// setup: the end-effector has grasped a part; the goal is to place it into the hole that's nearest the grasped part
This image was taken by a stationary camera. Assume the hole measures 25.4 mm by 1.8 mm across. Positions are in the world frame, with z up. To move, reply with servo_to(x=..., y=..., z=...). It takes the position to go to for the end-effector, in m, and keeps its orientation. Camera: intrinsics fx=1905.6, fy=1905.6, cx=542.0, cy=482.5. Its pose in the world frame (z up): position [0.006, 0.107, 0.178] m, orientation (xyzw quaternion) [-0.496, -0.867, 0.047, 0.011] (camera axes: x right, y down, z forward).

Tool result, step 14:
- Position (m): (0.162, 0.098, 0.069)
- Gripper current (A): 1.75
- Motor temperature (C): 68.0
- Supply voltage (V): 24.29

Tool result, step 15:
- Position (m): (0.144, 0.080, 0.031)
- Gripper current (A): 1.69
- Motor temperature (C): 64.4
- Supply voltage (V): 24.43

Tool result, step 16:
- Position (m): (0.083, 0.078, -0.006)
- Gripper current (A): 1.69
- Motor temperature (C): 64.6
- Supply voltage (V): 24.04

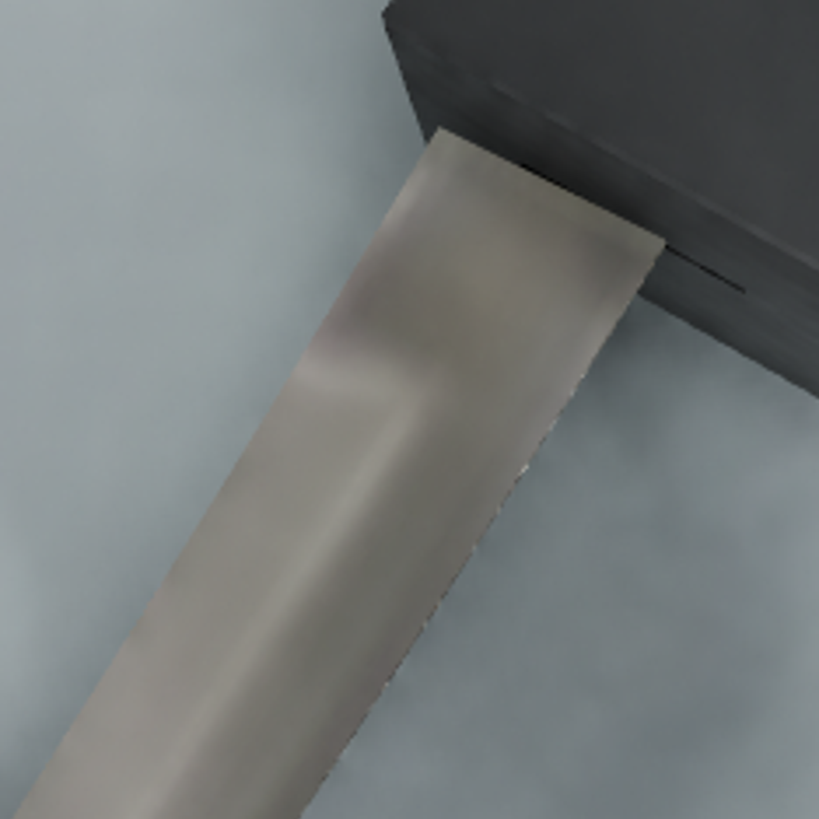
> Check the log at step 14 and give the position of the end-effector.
(0.162, 0.098, 0.069)
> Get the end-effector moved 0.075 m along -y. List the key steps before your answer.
Now at (0.083, 0.078, -0.006)
Move by (0.000, -0.075, 0.000)
x: 0.083 + 0.000 = 0.083
y: 0.078 - 0.075 = 0.003
z: -0.006 + 0.000 = -0.006
Answer: servo_to(x=0.083, y=0.003, z=-0.006)
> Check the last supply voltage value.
24.04 V
